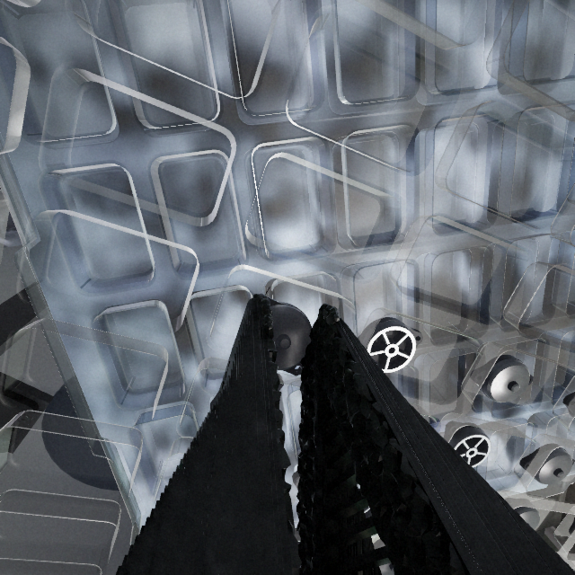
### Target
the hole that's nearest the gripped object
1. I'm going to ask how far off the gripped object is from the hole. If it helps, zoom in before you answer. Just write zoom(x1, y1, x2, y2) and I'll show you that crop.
zoom(130, 140, 480, 490)
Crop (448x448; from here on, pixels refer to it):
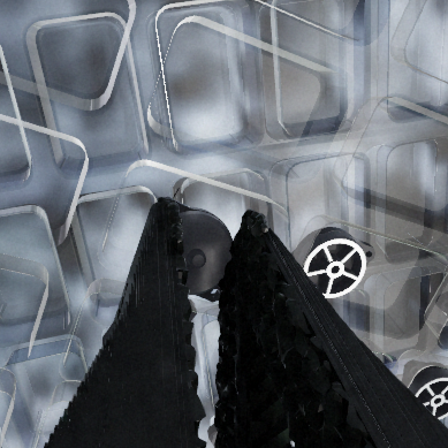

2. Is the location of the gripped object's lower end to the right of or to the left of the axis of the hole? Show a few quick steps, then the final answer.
Leading end at [189, 248], hole at [198, 237]
Gap along the axis ≈ 4.5 mm
Pushed straight in, it lands at [186, 239]
Its miss has a component of 12.2 px to the left
Scale that way ≈ 4.24 px/mm
Offset = 12.2 / 4.24 = 2.9 mm
Answer: Left

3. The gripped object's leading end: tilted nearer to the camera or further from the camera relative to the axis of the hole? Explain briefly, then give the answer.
Leading end at [189, 248]
10 mm back along its center line: [199, 262]
If it were straight, that would be at [196, 270]
The difference has a component of 6.3 px nearer to the camera
At about 4.23 px/mm, that's 6.3 / 4.23 = 1.5 mm
Its tail end leans asin(1.5 / 10) = 9° that way, so its leading end points further from the camera
Answer: Further

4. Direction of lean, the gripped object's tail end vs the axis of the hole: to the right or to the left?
Right
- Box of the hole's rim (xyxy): [95, 159, 298, 303]
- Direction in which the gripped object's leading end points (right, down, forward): [-0.23, -0.16, 0.96]
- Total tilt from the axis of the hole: 11°
